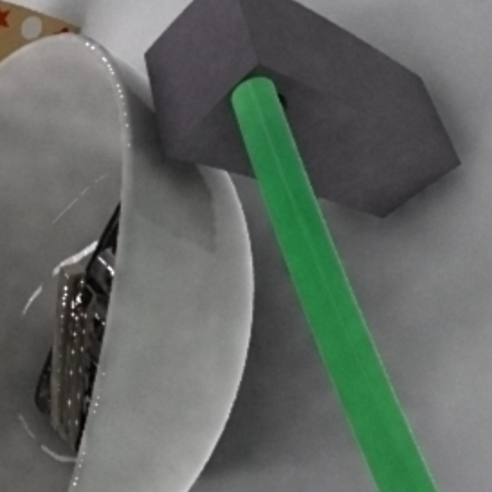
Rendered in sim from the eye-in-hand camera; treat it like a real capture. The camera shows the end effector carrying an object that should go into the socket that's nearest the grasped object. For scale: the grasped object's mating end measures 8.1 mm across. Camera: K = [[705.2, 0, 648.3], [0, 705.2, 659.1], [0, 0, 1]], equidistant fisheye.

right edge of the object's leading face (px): [273, 84]
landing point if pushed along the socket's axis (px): [250, 86]
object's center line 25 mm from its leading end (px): [284, 183]
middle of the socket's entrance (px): [262, 110]
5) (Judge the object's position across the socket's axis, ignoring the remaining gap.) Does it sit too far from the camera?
No.
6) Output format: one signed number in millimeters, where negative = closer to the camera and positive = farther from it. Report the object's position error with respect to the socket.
-8.6
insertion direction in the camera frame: [-0.40, -0.90, -0.20]
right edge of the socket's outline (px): [287, 101]
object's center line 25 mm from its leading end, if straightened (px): [283, 185]
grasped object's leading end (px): [252, 92]
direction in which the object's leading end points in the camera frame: [-0.42, -0.89, -0.17]
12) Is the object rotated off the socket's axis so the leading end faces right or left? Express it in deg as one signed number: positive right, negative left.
-1
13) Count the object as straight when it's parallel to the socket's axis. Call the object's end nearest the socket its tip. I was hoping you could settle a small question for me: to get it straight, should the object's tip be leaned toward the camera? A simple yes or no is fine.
Yes
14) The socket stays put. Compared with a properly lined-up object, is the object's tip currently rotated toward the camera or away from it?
The tip is rotated 2° away from the camera.
